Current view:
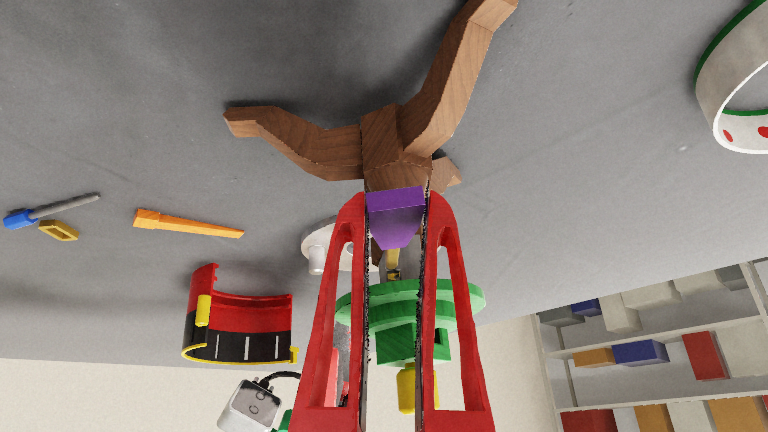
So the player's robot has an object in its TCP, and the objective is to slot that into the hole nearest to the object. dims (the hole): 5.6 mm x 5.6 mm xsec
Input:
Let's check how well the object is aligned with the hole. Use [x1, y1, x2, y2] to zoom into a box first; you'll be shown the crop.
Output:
[330, 200, 430, 300]
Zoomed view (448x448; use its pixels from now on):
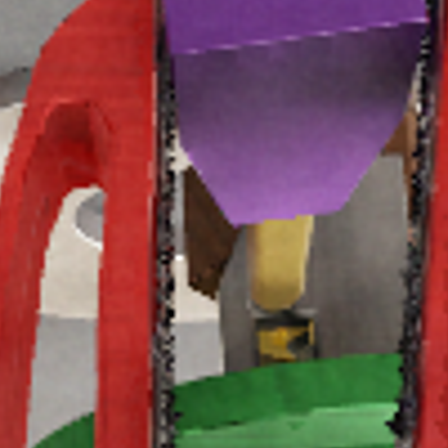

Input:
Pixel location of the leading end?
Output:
(274, 286)

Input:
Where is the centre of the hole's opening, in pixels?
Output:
(286, 342)

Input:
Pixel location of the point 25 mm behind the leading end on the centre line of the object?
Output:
(278, 214)

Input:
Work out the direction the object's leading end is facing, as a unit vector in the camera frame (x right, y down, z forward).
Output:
[0.00, 0.34, 0.94]

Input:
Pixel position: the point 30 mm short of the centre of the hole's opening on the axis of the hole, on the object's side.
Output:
(297, 231)

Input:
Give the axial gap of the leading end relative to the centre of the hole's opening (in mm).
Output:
10.3

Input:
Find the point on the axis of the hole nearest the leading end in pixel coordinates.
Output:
(289, 307)

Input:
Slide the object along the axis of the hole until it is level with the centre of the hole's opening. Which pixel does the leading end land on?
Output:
(271, 322)

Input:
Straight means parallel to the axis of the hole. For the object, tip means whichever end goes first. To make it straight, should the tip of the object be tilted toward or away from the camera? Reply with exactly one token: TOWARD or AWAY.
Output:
TOWARD

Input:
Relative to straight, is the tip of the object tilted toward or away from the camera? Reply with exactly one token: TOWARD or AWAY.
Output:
AWAY

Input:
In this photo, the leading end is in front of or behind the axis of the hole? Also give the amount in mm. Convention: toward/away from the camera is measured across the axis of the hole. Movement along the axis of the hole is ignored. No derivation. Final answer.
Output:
2.0 mm behind

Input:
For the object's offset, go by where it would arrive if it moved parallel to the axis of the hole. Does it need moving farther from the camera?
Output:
No.

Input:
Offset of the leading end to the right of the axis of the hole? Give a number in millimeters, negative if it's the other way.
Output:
-1.6
